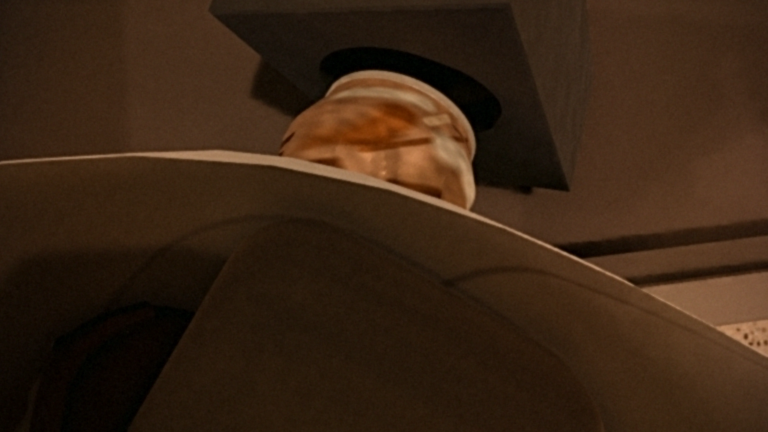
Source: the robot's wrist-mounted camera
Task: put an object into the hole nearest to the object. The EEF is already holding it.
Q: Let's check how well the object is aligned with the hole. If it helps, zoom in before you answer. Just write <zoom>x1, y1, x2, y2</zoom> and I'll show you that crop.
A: <zoom>210, 0, 600, 390</zoom>
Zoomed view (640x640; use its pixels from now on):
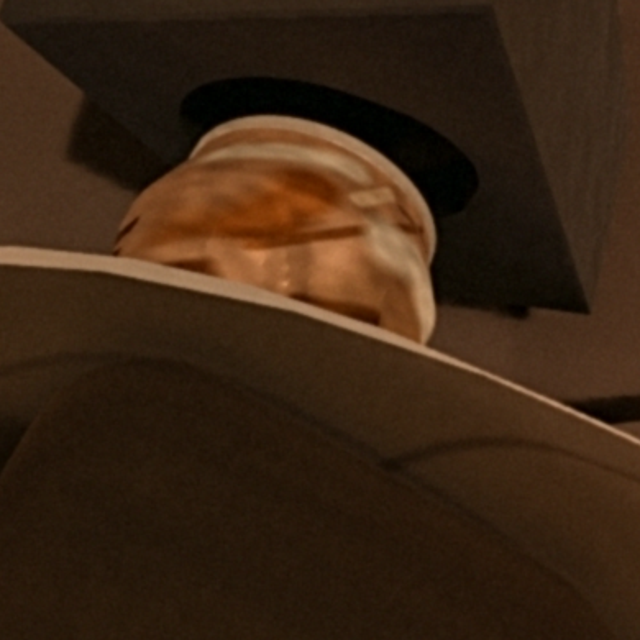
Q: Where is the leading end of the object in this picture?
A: (309, 214)
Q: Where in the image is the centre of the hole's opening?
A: (326, 160)
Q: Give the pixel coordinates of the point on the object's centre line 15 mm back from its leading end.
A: (285, 269)
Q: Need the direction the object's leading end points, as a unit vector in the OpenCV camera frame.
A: [0.34, -0.82, 0.46]
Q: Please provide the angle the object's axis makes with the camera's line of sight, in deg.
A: 53 degrees
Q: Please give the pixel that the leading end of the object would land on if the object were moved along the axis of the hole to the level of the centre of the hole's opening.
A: (326, 154)
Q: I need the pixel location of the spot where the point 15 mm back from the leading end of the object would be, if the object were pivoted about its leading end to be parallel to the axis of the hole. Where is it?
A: (290, 281)
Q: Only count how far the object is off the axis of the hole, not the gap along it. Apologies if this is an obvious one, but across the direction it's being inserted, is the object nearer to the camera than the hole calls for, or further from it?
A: nearer
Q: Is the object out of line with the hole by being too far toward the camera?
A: Yes
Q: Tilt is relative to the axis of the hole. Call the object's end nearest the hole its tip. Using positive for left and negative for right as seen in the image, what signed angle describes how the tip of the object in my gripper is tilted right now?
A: -7°
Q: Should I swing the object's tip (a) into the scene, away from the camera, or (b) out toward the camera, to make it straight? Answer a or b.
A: b
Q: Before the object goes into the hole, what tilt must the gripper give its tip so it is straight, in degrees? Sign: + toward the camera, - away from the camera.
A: +19°
